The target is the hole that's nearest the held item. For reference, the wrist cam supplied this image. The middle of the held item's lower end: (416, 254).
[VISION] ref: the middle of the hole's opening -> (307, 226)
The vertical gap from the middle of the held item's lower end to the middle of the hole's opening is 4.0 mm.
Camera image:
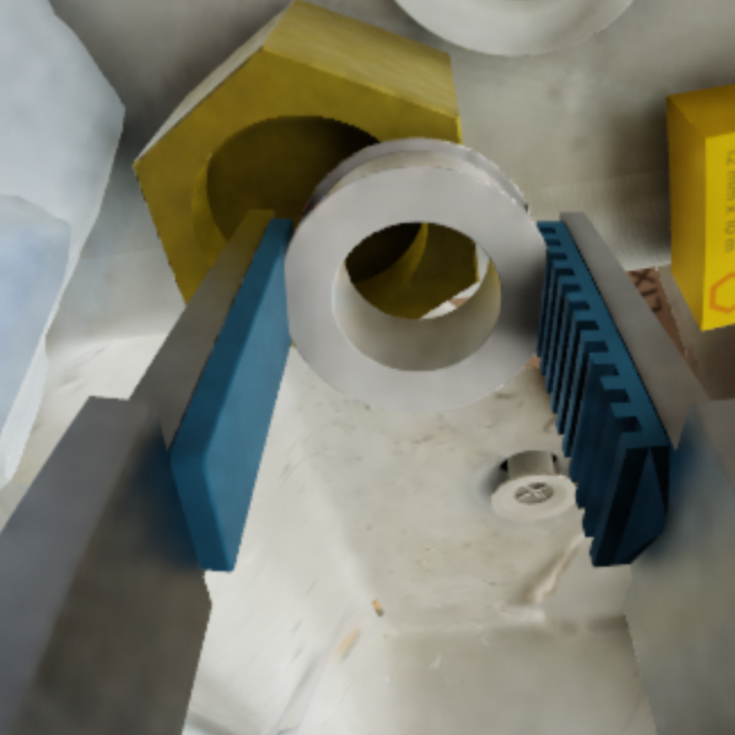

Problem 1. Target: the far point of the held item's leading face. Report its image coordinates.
(400, 356)

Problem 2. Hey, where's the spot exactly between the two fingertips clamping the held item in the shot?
(416, 267)

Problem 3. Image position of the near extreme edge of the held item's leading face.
(435, 138)

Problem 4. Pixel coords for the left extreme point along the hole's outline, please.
(191, 212)

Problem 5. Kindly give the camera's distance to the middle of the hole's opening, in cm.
10.7 cm

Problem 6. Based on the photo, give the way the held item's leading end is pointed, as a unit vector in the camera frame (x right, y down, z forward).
[0.00, -0.33, 0.95]

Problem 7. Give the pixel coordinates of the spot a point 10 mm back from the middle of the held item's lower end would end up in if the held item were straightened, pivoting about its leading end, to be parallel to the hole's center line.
(416, 294)

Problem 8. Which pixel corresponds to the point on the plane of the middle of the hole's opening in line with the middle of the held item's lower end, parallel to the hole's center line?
(416, 240)

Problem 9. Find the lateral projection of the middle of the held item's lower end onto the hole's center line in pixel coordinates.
(303, 240)

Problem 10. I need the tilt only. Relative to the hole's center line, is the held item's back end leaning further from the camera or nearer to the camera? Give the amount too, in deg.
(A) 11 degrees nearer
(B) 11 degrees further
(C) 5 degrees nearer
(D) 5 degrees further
A

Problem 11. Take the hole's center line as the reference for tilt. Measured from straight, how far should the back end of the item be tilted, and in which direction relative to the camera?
11°, away from the camera
